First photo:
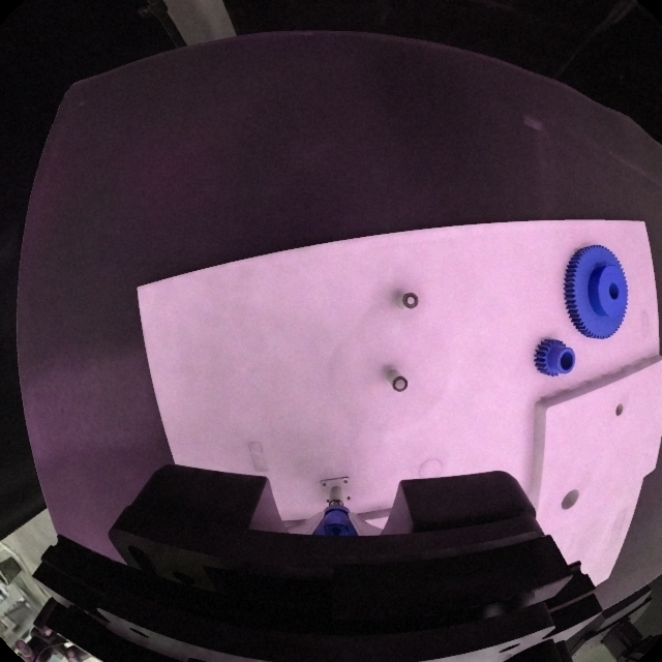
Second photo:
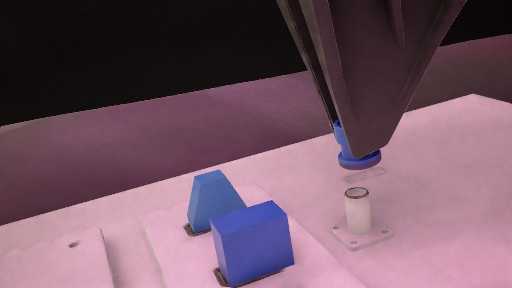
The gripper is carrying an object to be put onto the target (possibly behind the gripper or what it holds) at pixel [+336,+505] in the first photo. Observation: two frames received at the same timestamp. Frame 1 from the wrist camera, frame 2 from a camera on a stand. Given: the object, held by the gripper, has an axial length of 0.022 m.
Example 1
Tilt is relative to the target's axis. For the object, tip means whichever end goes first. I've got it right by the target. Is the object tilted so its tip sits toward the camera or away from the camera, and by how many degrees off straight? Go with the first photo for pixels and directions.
Tip toward the camera, 4°
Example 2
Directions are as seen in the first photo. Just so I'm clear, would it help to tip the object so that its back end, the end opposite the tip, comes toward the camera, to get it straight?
Yes
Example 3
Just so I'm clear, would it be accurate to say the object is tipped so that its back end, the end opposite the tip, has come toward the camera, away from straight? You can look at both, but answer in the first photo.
No
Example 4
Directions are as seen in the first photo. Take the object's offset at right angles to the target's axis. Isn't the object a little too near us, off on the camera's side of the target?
Yes
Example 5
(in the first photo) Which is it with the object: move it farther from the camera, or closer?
Move it farther from the camera, 2 mm.
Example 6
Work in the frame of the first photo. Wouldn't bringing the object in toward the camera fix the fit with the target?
No
